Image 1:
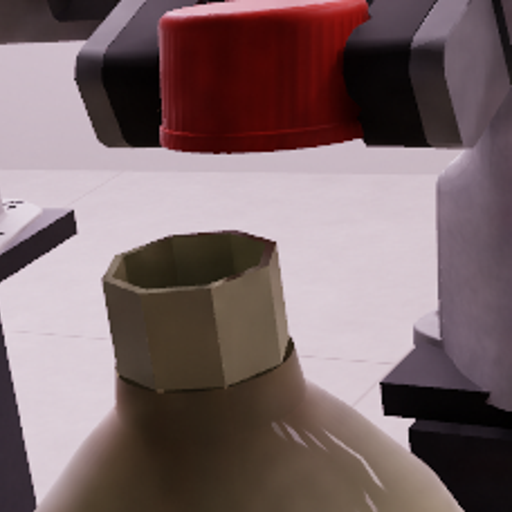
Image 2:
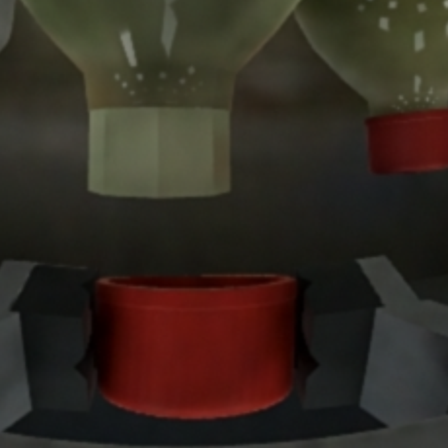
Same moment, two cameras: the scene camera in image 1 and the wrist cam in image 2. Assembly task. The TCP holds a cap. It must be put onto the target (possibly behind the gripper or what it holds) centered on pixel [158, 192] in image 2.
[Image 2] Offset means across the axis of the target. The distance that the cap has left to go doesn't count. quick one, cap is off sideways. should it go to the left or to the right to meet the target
to the left
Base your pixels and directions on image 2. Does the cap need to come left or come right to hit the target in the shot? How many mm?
Left, 6.2 mm
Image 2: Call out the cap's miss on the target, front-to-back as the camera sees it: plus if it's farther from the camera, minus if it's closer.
-15.9 mm
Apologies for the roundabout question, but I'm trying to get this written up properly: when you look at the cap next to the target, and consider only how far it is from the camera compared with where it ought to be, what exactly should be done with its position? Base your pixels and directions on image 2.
Move it farther from the camera
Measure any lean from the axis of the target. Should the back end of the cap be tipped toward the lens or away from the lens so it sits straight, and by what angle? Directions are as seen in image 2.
Away from the lens, 8.6°
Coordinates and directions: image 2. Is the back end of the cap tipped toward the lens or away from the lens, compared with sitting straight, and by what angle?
Toward the lens, 8.6°
